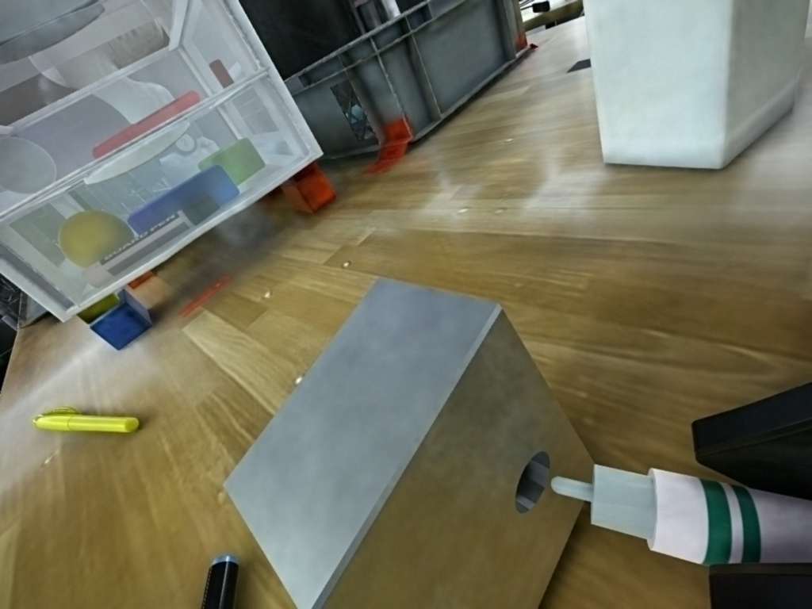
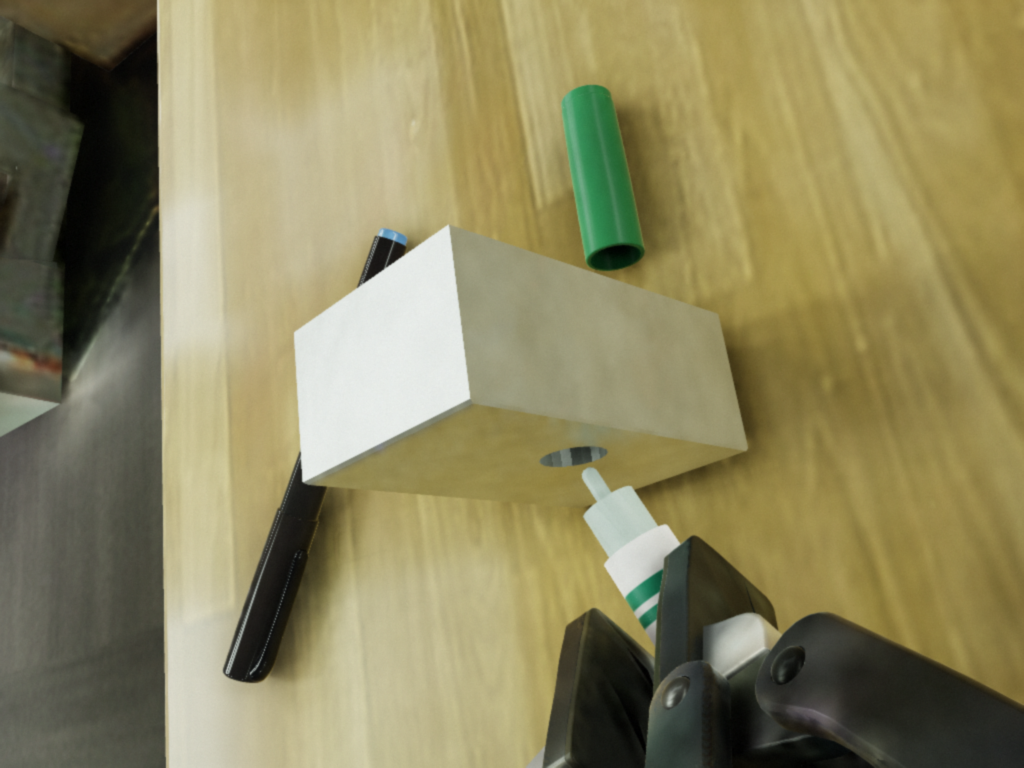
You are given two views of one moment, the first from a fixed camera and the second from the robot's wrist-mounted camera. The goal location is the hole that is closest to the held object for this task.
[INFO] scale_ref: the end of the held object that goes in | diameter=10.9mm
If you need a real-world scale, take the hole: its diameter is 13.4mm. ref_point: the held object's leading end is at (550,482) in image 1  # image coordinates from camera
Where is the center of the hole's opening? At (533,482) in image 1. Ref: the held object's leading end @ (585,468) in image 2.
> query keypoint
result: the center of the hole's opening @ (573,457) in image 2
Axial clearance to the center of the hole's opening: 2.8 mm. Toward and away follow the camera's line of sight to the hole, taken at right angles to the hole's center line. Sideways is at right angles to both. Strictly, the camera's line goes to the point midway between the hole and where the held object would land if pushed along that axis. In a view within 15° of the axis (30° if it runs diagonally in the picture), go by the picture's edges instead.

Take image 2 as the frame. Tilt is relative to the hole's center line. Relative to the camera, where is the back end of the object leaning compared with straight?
Toward the camera
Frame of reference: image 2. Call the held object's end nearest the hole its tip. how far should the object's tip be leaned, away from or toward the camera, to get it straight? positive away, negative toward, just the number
-2°
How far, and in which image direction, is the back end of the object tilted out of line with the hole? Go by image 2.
23° to the right
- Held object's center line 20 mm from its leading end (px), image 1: (664,511)
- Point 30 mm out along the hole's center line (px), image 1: (709,582)
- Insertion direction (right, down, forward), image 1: [-0.66, -0.18, 0.73]
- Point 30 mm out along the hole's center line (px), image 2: (598,611)
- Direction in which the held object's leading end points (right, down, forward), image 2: [-0.50, -0.78, 0.36]
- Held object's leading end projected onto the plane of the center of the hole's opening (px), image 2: (583,454)
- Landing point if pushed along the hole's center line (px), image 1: (538,476)
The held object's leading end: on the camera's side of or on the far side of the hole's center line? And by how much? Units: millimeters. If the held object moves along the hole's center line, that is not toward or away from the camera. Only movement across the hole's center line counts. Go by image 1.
1.2 mm to the far side
